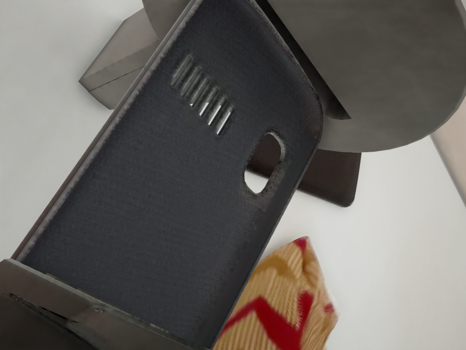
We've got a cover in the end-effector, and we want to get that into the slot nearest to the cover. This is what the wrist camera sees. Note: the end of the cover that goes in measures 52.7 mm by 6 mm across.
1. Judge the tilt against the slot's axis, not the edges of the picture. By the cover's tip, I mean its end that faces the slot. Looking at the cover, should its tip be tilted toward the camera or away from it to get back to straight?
away
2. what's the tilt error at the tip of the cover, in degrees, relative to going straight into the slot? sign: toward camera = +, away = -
+5.5°
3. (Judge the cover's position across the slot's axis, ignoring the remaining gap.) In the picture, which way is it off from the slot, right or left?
left
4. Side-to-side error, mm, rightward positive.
-1.6 mm
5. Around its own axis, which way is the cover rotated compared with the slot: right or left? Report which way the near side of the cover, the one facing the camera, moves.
right
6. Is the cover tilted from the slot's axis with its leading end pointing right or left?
right
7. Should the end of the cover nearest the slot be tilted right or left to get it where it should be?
left
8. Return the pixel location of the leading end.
(280, 47)
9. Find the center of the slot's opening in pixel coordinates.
(287, 48)
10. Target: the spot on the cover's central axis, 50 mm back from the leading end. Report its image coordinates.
(176, 220)
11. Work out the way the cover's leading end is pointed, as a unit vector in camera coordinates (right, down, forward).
[0.48, -0.82, 0.32]
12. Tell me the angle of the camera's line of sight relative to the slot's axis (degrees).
50.9°
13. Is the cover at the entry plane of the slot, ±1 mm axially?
yes
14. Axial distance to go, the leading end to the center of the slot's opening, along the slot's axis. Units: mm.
0.7 mm
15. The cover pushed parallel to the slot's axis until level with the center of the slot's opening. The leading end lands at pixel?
(281, 45)
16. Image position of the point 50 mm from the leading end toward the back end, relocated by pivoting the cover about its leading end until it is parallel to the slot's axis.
(186, 219)
